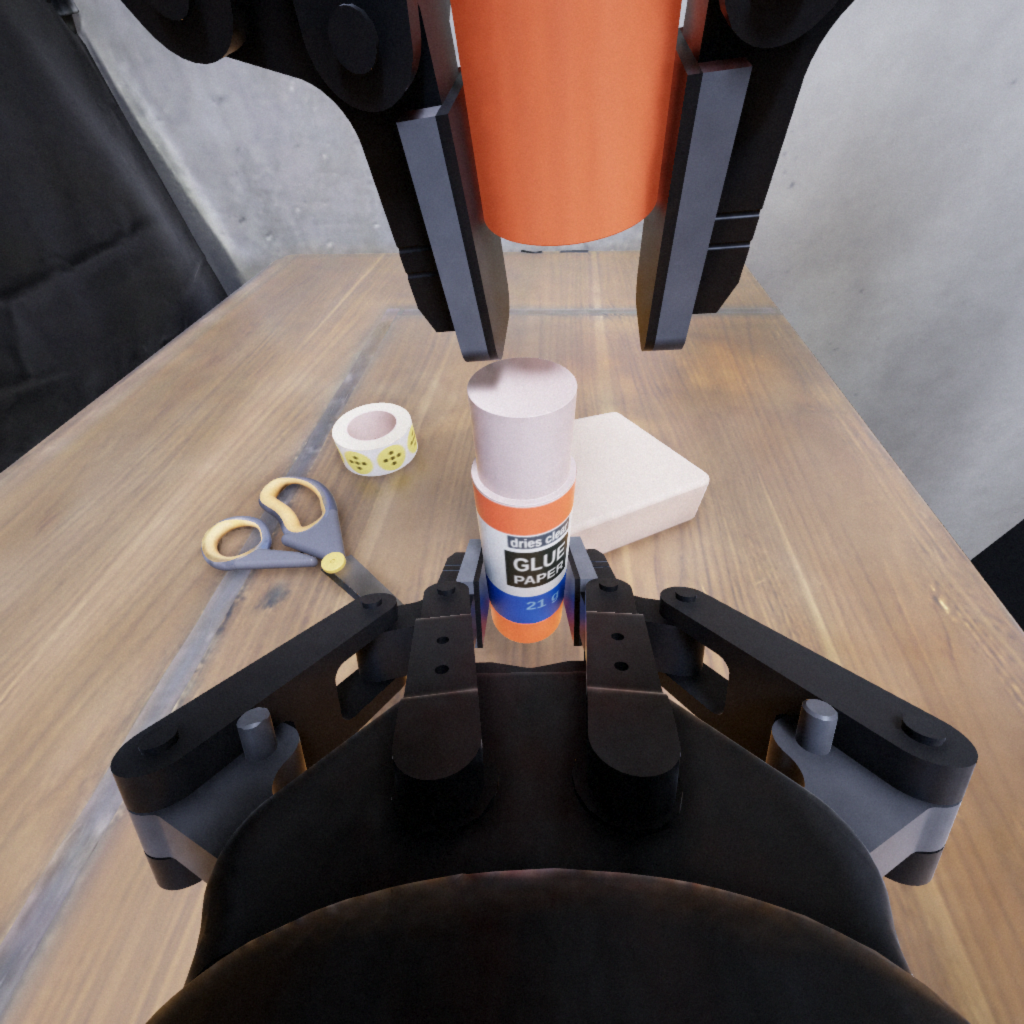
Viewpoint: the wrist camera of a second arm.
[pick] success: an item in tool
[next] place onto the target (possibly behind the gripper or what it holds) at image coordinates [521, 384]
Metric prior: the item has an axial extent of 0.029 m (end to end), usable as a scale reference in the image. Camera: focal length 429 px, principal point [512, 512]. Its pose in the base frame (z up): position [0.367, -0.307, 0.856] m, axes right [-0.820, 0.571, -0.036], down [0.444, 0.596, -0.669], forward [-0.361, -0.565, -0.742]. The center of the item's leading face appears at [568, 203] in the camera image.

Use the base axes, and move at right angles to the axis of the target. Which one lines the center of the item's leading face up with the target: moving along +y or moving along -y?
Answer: -y
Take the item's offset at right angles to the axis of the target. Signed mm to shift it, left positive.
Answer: 7.9 mm
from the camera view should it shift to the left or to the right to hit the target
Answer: to the left
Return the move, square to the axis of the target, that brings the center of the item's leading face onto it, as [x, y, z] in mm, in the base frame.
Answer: [5.9, -5.3, 0.0]
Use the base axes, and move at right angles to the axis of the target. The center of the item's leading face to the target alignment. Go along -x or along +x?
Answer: +x
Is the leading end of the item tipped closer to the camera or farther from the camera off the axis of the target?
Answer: farther
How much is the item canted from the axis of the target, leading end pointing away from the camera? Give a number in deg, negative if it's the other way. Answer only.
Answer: 8.2
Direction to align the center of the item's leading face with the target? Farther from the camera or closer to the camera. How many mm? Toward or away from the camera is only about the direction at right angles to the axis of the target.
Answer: 0.5 mm farther
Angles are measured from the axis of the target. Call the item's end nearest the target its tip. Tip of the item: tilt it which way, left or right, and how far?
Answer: 4.9° to the left
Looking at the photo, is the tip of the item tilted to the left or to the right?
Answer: To the right.
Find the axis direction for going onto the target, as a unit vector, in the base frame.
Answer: [0.00, 0.00, -1.00]
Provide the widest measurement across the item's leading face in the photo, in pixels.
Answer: 174
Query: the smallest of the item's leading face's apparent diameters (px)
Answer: 74
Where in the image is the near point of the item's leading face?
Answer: [571, 245]
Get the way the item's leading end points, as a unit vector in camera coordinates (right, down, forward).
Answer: [0.13, 0.56, 0.82]
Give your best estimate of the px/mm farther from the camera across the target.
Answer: 2.5
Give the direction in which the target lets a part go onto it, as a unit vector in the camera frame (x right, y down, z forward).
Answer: [0.04, 0.67, 0.74]
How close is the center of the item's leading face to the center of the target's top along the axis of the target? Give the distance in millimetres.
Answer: 32.4 mm
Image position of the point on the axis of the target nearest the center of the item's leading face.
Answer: [518, 204]
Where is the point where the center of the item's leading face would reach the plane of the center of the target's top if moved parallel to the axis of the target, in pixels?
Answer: [558, 385]
